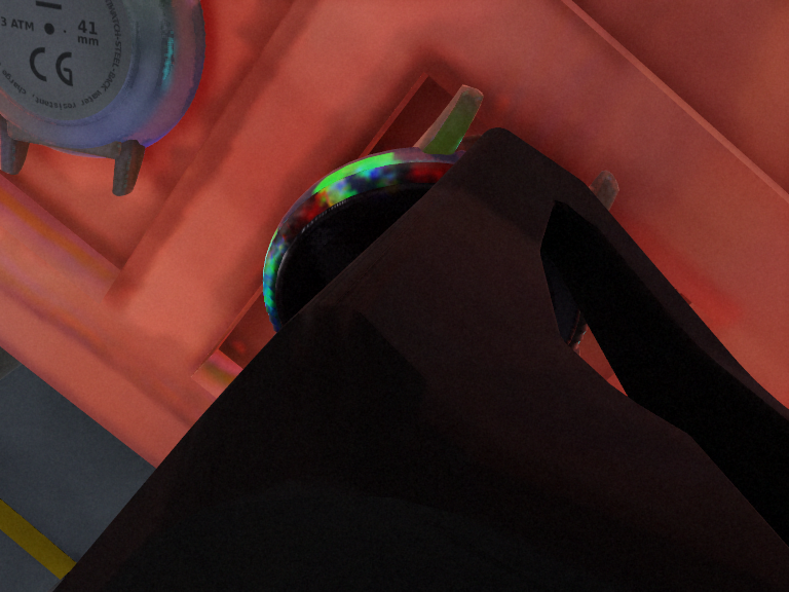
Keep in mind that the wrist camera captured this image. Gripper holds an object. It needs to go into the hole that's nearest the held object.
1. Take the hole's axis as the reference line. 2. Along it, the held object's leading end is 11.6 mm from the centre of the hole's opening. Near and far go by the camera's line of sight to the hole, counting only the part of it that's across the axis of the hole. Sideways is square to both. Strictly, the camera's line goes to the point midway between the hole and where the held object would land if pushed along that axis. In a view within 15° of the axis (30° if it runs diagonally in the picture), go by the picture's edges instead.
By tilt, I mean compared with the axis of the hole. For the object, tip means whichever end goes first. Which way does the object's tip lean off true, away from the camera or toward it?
Toward
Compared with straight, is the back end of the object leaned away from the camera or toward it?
Away from the camera
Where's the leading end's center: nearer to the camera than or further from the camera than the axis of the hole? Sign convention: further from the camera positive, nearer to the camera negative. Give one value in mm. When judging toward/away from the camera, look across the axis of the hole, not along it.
-19.7
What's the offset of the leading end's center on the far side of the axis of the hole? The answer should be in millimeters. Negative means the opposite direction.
-19.7
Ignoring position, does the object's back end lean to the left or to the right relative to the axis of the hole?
right
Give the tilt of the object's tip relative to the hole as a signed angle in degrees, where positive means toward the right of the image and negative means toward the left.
-15°
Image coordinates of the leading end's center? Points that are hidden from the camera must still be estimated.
[429, 259]
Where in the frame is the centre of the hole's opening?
[428, 352]
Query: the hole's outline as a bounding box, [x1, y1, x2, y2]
[188, 70, 720, 569]
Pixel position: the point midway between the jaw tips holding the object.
[429, 284]
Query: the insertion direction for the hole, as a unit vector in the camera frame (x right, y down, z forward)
[0.22, -0.38, 0.90]
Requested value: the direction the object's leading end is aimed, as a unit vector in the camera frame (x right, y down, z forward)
[0.06, -0.66, 0.75]
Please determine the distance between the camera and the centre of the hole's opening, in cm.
13.3 cm
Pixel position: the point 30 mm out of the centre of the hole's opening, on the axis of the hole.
[384, 456]
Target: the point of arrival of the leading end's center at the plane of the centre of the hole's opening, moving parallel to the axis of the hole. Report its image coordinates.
[443, 232]
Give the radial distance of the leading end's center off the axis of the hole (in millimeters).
20.5
